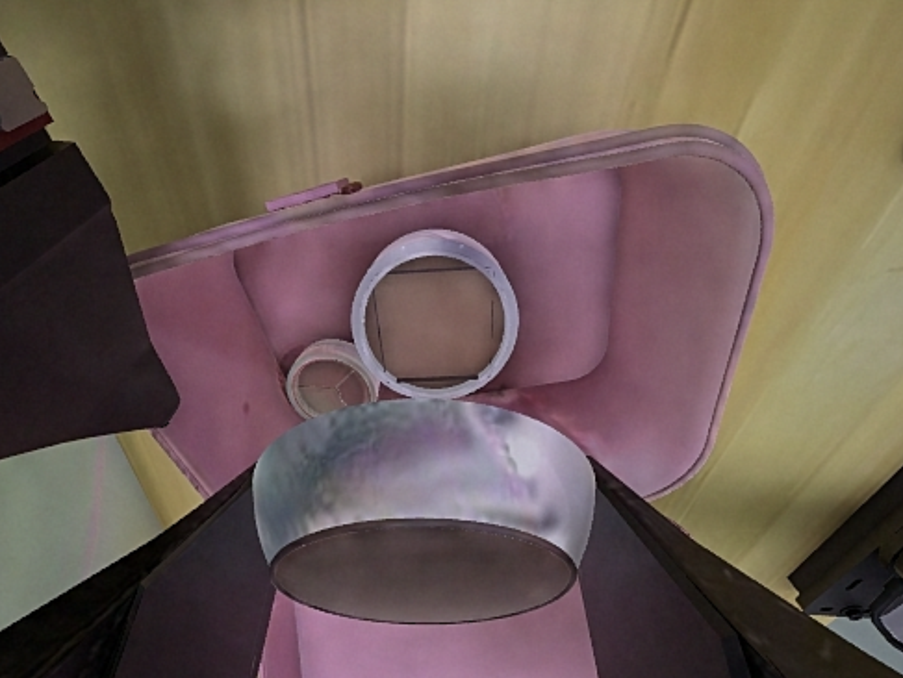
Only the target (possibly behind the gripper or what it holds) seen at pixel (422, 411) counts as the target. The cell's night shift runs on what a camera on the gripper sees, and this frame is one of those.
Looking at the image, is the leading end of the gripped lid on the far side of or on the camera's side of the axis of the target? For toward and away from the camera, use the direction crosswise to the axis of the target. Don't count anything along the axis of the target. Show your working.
Leading end at [424, 510], target at [422, 411]
Gap along the axis ≈ 43.2 mm
Pushed straight in, it lands at [428, 408]
Its miss has a component of 3.1 px towards the camera
Scale that way ≈ 2.61 px/mm
Offset = 3.1 / 2.61 = 1.2 mm
So: camera's side
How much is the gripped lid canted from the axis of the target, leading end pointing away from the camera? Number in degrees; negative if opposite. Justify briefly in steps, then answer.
Leading end at [424, 510]
10 mm back along its center line: [423, 551]
If it were straight, that would be at [422, 545]
The difference has a component of 7.5 px away from the camera
At about 2.91 px/mm, that's 7.5 / 2.91 = 2.6 mm
Its back end leans asin(2.6 / 10) = 15° that way, so its leading end points towards the camera
So: -15
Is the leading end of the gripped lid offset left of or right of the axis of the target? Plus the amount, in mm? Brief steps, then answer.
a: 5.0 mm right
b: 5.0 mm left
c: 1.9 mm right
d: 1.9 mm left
Leading end at [424, 510], target at [422, 411]
Gap along the axis ≈ 43.2 mm
Pushed straight in, it lands at [428, 408]
Its miss has a component of 6.0 px right
Scale that way ≈ 3.12 px/mm
Offset = 6.0 / 3.12 = 1.9 mm
So: c
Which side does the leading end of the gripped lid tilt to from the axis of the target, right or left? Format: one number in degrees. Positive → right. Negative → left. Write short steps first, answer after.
Leading end at [424, 510]
10 mm back along its center line: [423, 551]
If it were straight, that would be at [422, 545]
The difference has a component of 1.3 px right
At about 4.65 px/mm, that's 1.3 / 4.65 = 0.3 mm
Its back end leans asin(0.3 / 10) = 2° that way, so its leading end points left
So: -2
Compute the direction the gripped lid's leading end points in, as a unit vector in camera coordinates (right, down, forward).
[0.01, -0.79, 0.62]
